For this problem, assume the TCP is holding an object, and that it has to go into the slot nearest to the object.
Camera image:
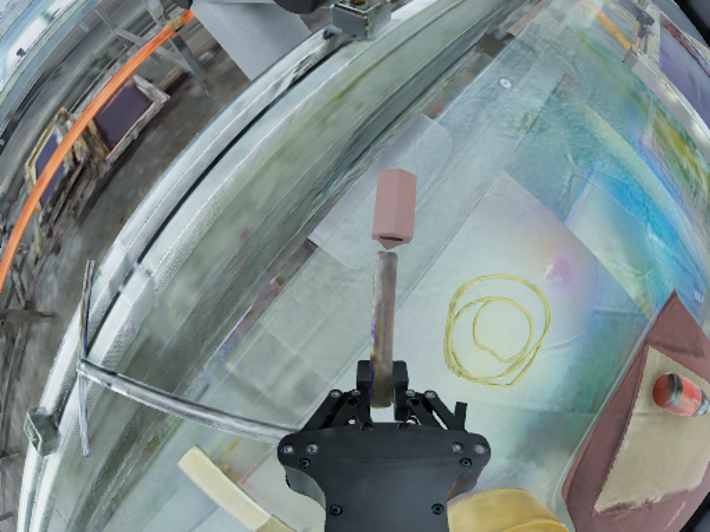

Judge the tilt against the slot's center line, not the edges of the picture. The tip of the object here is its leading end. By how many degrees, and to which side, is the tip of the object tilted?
4° to the left

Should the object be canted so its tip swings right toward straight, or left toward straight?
Right

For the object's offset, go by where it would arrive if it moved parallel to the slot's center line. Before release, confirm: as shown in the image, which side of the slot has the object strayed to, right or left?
Left

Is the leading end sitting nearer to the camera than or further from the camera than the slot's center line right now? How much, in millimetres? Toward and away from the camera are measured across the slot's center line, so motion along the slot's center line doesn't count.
Can't tell exactly from this view: somewhere between 1 mm nearer and 13 mm further. A closer look or another angle would help.

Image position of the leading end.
[386, 252]

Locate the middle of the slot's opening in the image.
[391, 238]

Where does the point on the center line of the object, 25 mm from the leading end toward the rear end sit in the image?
[385, 295]

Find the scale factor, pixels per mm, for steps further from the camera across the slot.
0.4

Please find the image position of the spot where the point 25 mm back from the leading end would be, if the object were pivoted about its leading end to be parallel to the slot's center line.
[381, 295]

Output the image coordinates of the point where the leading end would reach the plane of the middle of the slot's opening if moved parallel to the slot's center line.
[387, 239]
